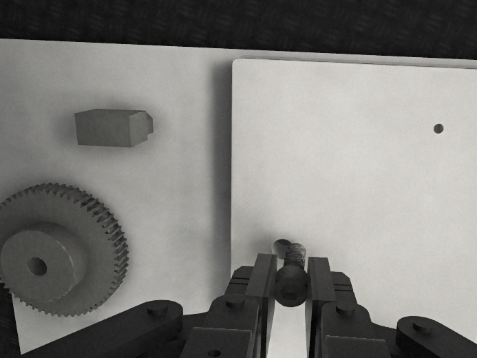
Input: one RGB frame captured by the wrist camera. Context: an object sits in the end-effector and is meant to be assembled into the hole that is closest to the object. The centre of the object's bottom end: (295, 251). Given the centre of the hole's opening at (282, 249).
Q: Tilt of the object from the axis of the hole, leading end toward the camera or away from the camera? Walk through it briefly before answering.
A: Leading end at (295, 251)
20 mm back along its center line: (292, 279)
If it were straight, that would be at (291, 275)
The difference has a component of 4.0 px away from the camera
At about 2.51 px/mm, that's 4.0 / 2.51 = 1.6 mm
Its rear end leans asin(1.6 / 20) = 5° that way, so its leading end points toward the camera
Final answer: Toward
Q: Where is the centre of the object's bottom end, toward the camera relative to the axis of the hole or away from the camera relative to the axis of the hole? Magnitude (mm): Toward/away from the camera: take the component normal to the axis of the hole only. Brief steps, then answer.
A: Leading end at (295, 251), hole at (282, 249)
Gap along the axis ≈ 4.0 mm
Pushed straight in, it lands at (296, 247)
Its miss has a component of 5.1 px toward the camera
Scale that way ≈ 2.23 px/mm
Offset = 5.1 / 2.23 = 2.3 mm
Final answer: 2.3 mm toward
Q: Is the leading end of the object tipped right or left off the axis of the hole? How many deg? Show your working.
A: Leading end at (295, 251)
20 mm back along its center line: (292, 279)
If it were straight, that would be at (291, 275)
The difference has a component of 1.2 px right
At about 2.82 px/mm, that's 1.2 / 2.82 = 0.4 mm
Its rear end leans asin(0.4 / 20) = 1° that way, so its leading end points left
Final answer: 1° left
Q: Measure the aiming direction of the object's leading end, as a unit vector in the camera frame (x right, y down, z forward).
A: [0.09, -0.36, 0.93]
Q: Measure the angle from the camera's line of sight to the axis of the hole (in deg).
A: 26
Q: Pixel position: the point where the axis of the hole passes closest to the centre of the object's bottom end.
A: (281, 253)
